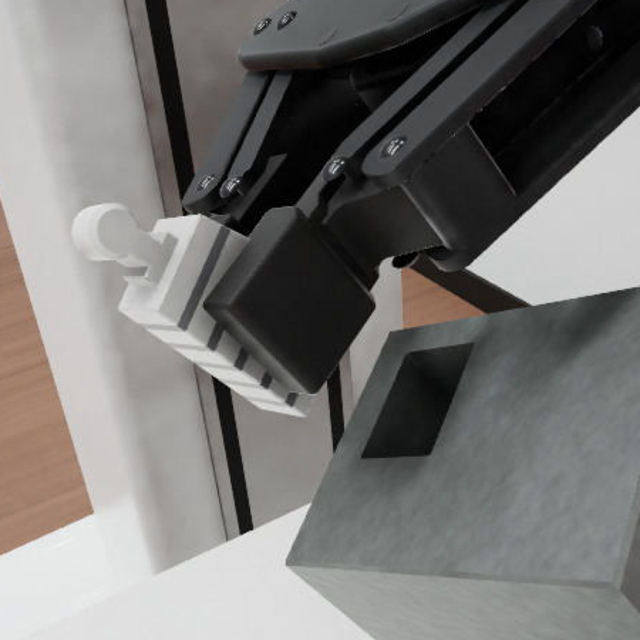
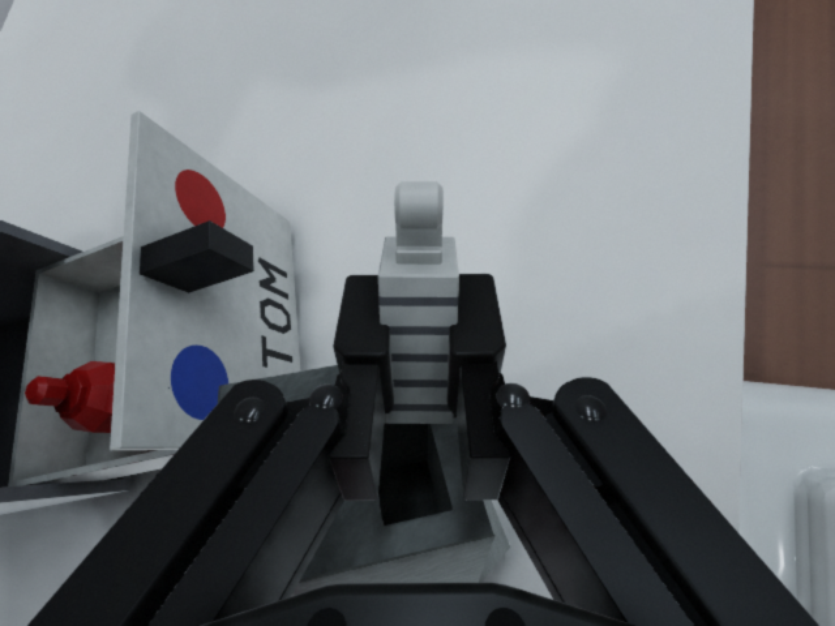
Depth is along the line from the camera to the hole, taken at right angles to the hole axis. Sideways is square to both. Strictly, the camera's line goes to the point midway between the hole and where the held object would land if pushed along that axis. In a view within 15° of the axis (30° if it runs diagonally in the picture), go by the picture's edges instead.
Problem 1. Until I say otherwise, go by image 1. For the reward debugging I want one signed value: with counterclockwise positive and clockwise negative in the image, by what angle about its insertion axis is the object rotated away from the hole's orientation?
-13°

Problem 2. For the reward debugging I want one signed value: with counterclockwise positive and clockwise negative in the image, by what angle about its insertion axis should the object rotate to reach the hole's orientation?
13°

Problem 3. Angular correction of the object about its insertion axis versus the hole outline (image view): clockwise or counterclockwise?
counterclockwise

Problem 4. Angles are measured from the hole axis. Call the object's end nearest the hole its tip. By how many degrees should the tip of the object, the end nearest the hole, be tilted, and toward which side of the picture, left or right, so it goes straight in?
13° to the left

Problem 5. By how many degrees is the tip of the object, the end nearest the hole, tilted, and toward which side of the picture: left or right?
13° to the right

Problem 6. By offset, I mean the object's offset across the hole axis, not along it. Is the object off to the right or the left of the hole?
It's off to the left.

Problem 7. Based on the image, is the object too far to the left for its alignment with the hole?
Yes

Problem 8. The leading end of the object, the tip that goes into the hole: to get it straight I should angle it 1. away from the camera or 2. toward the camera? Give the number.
2

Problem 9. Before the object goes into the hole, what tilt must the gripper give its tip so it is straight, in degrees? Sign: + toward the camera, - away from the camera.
+6°

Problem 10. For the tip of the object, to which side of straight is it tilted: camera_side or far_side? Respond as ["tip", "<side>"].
["tip", "far_side"]
